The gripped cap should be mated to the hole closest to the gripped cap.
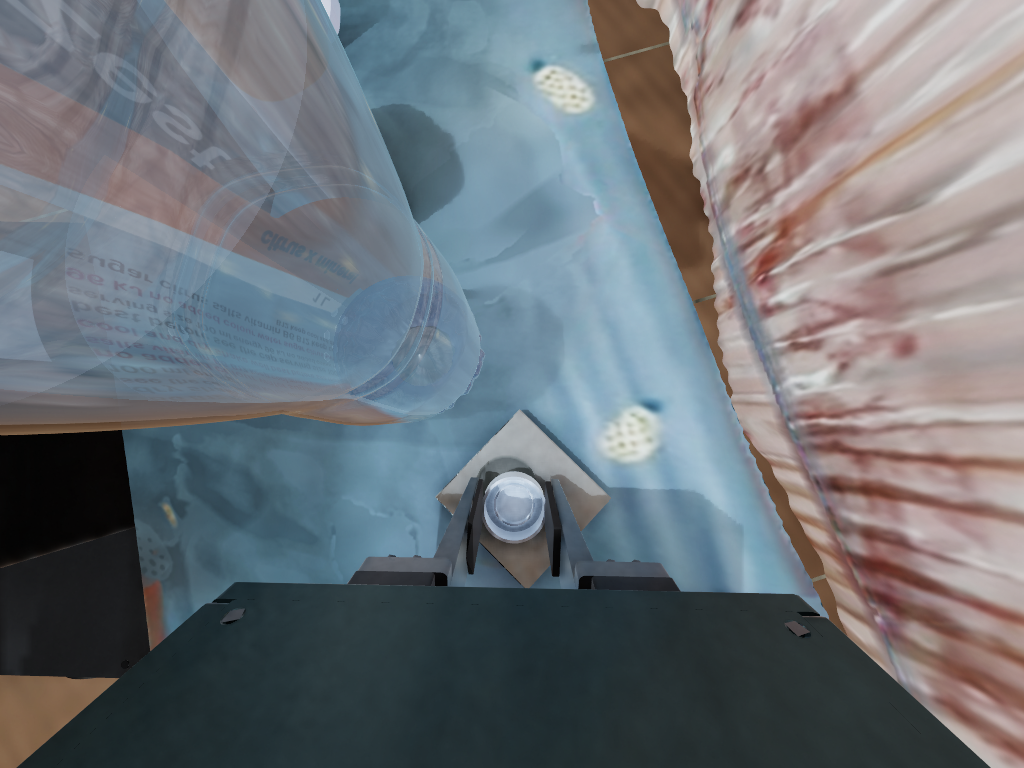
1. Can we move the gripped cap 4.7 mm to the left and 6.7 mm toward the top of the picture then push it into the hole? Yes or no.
No. Swing the gripped cap's rear end 4° toward the top of the picture, pivoting on its leading end. Then make that move, and slide it straight in.
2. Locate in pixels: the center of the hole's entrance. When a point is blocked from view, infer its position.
[505, 487]
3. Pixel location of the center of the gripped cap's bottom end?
[514, 501]
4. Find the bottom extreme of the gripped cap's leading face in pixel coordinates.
[514, 533]
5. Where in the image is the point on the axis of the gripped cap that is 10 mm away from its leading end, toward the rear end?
[514, 508]
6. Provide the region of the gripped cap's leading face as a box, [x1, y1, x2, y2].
[483, 471, 544, 533]
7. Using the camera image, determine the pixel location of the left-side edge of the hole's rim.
[474, 487]
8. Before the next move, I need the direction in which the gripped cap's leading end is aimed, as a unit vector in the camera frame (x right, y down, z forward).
[0.01, 0.03, 1.00]
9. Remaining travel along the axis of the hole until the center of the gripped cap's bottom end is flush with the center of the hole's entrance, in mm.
Hard to tell when looking along the axis: about 0 to 13 mm. A side view would settle it.
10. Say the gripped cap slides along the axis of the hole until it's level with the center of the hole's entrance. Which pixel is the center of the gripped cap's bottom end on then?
[514, 499]
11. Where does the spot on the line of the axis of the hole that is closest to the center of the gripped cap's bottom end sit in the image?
[505, 489]
